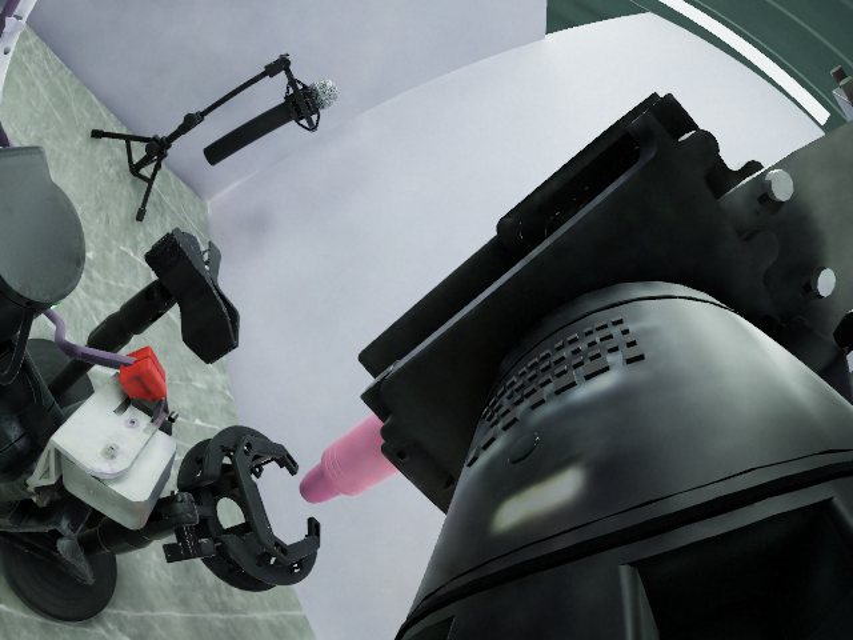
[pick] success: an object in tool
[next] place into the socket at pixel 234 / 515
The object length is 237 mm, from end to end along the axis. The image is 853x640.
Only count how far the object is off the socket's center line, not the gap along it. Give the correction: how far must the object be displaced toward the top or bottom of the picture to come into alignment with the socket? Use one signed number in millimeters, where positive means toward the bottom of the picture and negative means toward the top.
-2.1 mm

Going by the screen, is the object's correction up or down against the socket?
The correction is up on the screen.

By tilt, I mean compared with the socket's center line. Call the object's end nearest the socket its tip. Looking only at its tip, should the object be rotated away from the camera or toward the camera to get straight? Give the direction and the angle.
Toward the camera, 21°

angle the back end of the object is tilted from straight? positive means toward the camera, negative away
+21°

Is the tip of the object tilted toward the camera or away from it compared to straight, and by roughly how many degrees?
Away from the camera, 21°

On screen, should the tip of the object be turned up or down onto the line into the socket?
up

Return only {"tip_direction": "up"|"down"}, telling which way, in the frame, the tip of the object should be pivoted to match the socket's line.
{"tip_direction": "up"}

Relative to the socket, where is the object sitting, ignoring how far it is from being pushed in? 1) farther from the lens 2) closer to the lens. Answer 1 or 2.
1

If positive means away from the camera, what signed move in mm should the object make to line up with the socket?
-8.6 mm

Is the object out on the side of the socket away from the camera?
Yes
